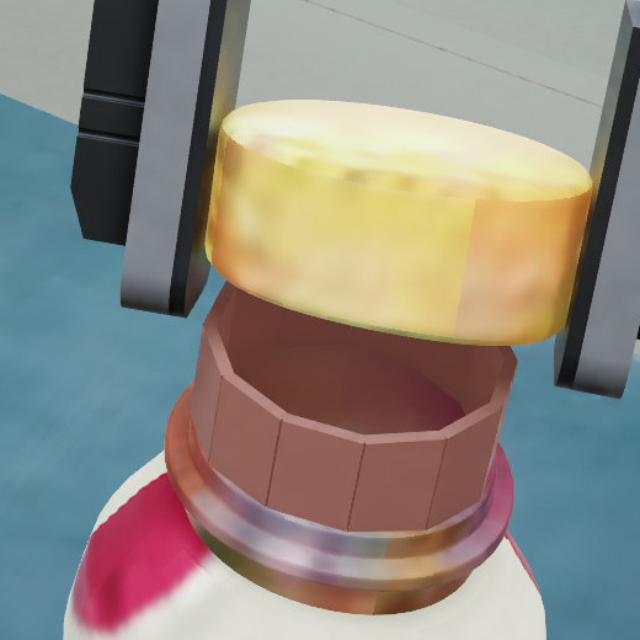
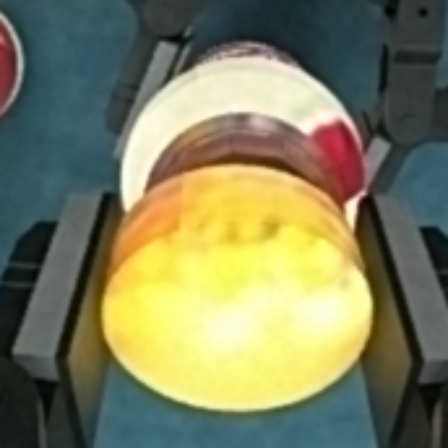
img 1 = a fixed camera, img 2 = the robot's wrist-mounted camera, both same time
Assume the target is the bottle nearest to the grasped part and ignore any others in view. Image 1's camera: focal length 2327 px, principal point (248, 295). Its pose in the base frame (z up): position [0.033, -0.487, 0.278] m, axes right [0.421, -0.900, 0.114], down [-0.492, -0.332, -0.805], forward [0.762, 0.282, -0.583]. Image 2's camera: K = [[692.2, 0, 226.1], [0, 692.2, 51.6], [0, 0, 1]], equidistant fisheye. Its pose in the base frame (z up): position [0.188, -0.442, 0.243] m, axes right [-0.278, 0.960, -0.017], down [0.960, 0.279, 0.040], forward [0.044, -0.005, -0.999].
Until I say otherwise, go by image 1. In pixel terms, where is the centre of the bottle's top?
(361, 341)

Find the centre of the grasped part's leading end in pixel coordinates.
(386, 291)

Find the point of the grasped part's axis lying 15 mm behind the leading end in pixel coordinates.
(410, 153)

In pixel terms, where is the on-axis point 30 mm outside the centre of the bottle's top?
(404, 97)

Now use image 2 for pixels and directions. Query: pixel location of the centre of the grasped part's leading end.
(233, 262)

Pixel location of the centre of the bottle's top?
(244, 240)

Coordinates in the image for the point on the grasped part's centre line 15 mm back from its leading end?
(234, 326)

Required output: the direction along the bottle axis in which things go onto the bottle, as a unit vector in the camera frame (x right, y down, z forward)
[0.02, -0.04, 1.00]

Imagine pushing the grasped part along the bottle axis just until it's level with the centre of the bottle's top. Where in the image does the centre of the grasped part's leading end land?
(234, 251)

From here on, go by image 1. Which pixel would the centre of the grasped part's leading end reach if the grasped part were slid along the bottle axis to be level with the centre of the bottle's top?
(379, 333)

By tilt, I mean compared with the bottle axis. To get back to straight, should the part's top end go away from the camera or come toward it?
Toward

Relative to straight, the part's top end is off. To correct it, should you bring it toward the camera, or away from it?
toward

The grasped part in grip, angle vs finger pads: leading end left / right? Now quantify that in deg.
0°

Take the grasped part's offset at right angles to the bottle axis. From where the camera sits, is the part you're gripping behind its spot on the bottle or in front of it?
Behind

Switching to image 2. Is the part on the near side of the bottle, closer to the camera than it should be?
No
